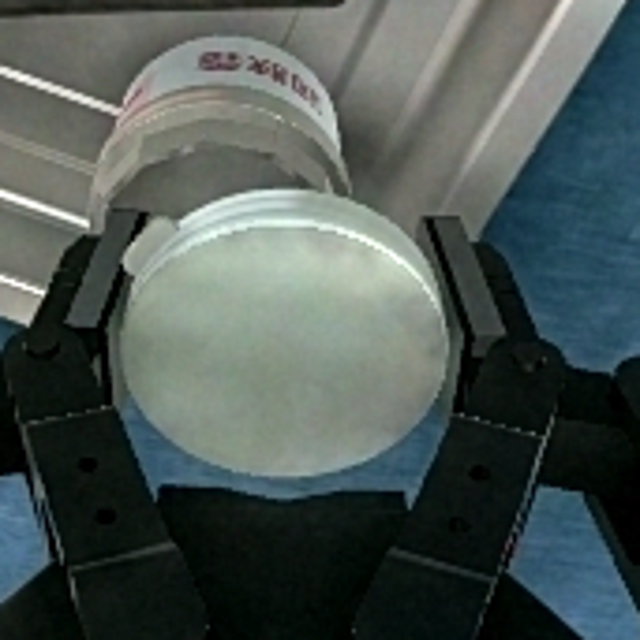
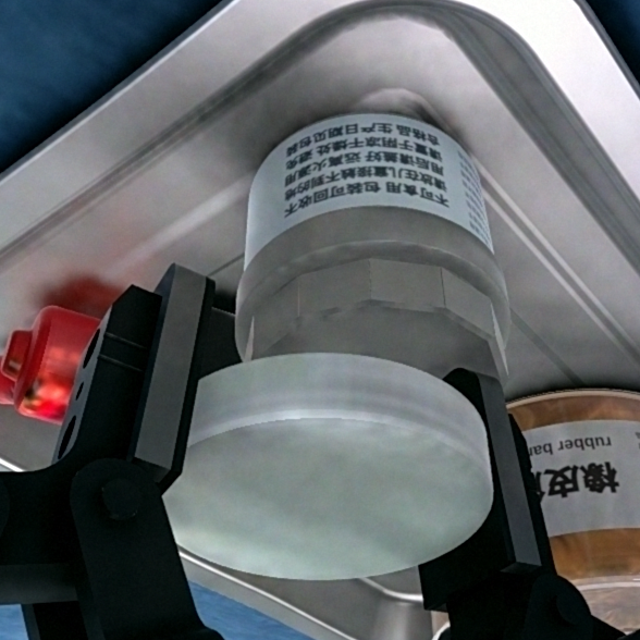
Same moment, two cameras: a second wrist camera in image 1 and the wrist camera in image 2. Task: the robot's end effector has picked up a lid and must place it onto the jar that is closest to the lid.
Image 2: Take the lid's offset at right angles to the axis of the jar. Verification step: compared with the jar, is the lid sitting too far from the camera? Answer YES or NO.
NO
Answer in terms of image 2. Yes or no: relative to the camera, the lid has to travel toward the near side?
No
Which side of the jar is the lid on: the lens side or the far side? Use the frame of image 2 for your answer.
the lens side
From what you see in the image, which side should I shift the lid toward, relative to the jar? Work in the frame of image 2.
The right
